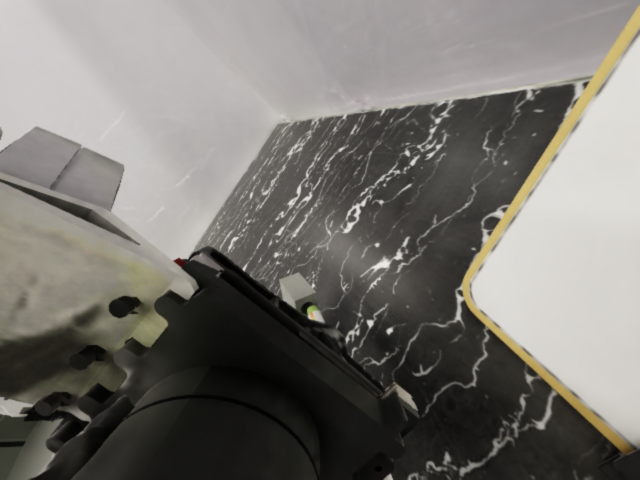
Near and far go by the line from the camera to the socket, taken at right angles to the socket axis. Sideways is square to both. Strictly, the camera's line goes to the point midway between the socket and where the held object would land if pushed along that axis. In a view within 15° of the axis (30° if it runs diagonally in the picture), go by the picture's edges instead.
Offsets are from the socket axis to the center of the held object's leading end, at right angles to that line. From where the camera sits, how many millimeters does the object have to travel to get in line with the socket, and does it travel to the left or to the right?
2.4 mm, to the left

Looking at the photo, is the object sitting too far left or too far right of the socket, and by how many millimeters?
Too far right, 2.4 mm

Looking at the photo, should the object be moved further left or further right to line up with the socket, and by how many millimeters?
Further left, 2.4 mm

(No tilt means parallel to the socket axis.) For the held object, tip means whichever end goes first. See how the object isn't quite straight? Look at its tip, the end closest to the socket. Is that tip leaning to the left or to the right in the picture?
Right
